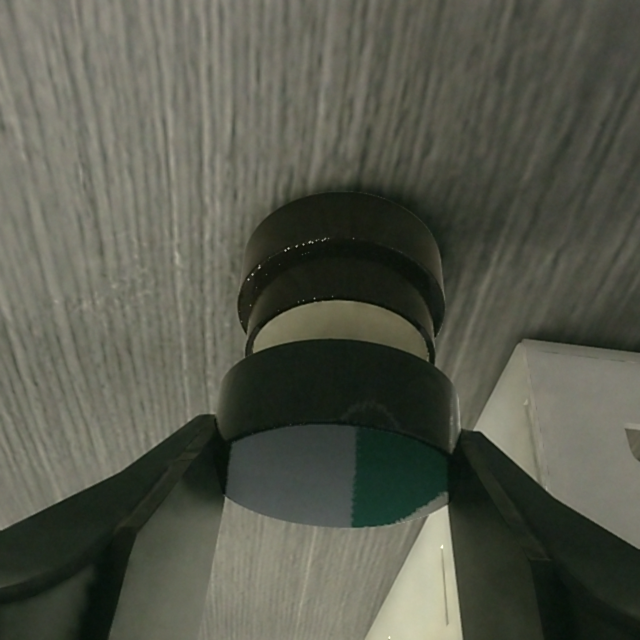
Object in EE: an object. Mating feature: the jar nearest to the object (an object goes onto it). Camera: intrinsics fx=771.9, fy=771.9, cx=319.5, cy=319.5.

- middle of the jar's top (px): [339, 362]
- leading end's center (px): [337, 404]
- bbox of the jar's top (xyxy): [243, 295, 435, 417]
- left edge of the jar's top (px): [243, 359]
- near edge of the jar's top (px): [341, 295]
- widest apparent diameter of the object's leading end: 240 px
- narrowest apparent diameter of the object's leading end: 118 px
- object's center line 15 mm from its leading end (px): [334, 479]
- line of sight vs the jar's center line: 51 degrees
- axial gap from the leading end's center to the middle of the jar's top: 16.1 mm
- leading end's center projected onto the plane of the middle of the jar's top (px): [339, 340]
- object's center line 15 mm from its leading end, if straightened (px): [336, 474]
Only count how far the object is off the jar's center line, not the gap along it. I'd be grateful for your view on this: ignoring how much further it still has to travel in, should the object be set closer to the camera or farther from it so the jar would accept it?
farther
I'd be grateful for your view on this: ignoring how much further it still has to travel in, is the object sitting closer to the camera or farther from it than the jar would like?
closer
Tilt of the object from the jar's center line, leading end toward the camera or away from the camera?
toward
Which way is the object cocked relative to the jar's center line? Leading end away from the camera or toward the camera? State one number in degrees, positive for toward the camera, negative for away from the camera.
7
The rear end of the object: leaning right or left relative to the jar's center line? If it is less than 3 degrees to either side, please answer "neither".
neither
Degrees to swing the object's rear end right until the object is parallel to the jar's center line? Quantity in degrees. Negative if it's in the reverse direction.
1
